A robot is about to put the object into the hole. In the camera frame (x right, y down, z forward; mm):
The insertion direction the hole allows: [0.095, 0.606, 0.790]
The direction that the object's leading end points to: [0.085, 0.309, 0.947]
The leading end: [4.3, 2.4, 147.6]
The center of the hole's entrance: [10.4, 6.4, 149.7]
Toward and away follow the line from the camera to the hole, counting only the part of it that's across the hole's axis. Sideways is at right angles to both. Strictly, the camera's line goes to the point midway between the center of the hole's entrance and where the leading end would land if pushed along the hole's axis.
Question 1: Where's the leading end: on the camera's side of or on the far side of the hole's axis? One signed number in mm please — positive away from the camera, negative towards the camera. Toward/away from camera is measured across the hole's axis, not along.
2.1
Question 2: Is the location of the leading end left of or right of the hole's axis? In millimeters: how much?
left, 5.6 mm
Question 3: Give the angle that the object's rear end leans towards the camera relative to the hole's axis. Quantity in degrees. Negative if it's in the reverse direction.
19
